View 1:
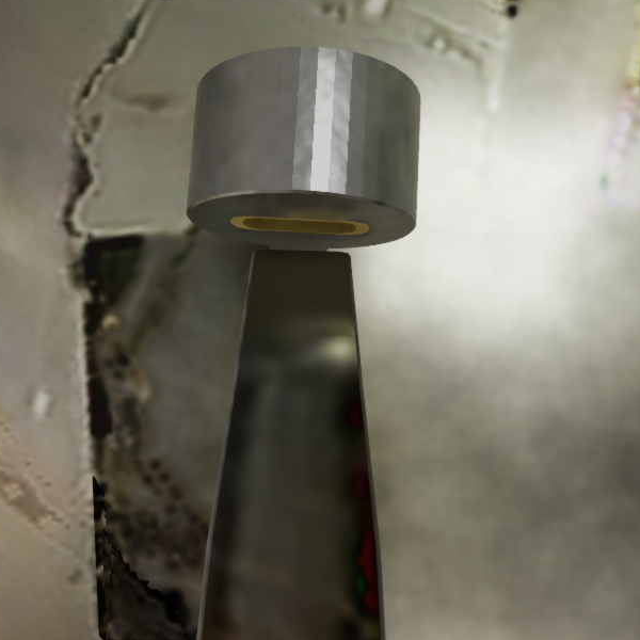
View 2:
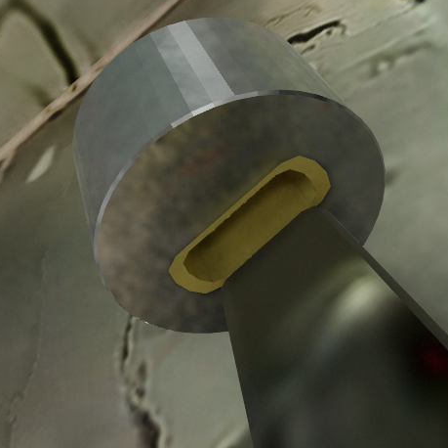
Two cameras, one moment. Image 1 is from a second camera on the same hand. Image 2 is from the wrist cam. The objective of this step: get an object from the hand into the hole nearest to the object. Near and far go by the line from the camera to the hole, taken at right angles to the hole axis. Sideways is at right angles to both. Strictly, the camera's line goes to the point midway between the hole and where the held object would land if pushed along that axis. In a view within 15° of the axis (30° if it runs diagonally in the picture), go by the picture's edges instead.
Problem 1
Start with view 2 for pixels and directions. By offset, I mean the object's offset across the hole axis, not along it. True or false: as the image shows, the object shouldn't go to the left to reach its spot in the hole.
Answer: False
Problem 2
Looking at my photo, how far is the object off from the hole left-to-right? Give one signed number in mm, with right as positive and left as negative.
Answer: +2.2 mm
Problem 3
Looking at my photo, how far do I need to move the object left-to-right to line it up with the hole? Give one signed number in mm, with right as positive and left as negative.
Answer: -2.2 mm
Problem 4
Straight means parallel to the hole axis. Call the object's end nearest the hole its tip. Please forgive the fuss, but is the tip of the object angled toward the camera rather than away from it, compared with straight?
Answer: No
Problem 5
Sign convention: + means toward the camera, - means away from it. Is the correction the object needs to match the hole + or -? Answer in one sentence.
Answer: The correction is +.
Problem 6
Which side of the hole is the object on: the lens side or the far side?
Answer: the far side
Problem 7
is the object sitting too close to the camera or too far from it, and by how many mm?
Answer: too far from the camera, 3.6 mm
